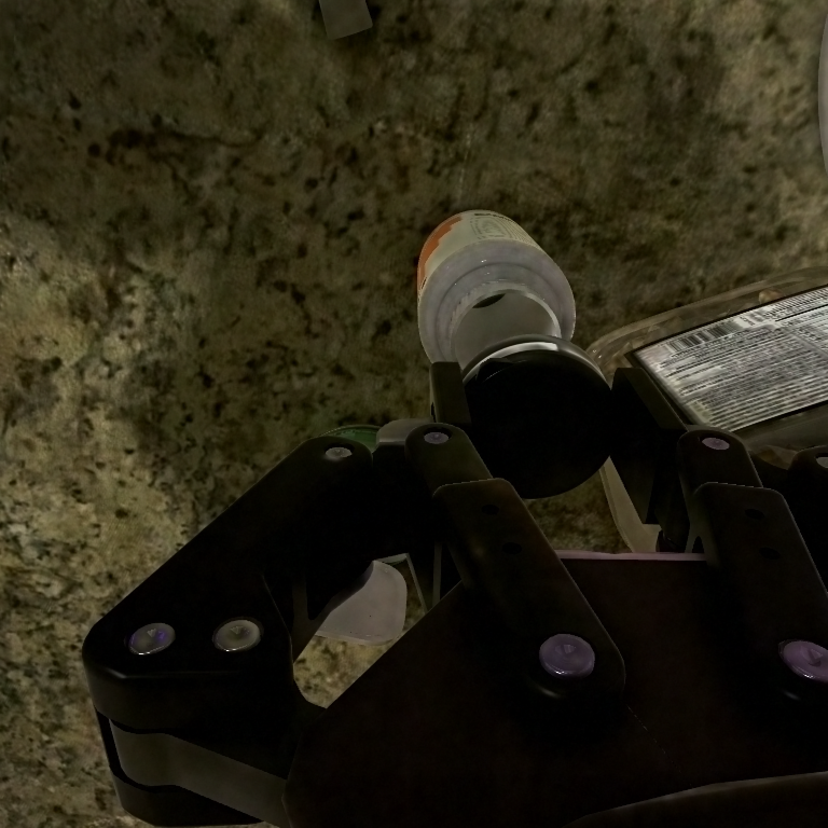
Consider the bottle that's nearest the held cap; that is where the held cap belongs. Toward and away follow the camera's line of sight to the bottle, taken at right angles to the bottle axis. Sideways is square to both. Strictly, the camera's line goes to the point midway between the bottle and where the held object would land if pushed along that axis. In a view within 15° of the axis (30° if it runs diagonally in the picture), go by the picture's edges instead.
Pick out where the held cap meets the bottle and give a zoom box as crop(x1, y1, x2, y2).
crop(350, 230, 650, 530)
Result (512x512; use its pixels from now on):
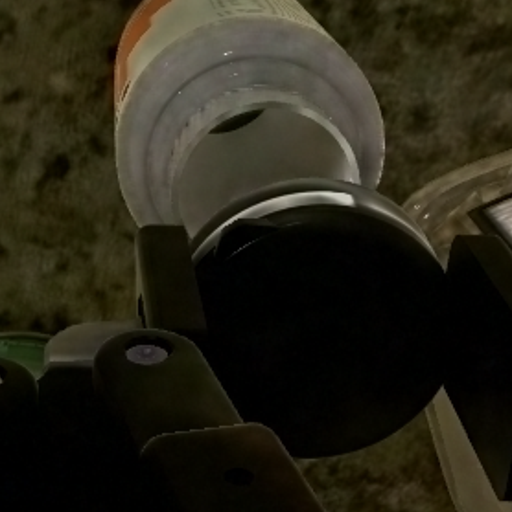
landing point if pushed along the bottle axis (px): (281, 243)
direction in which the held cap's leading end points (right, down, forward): [0.02, -0.47, 0.88]
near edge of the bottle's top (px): (231, 108)
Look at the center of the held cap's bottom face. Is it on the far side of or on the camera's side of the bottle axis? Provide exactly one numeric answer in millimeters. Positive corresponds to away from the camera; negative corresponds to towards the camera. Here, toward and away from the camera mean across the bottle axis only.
9
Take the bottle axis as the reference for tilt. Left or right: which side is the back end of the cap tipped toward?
Left
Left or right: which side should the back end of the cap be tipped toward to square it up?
Right
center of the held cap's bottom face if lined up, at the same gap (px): (286, 246)
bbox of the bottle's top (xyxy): [170, 101, 360, 281]
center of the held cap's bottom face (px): (303, 300)
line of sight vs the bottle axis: 19 degrees
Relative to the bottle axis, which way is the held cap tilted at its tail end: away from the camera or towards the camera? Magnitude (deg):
4 degrees away
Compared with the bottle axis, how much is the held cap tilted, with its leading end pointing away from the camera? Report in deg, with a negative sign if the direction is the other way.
-4
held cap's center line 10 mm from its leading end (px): (312, 332)
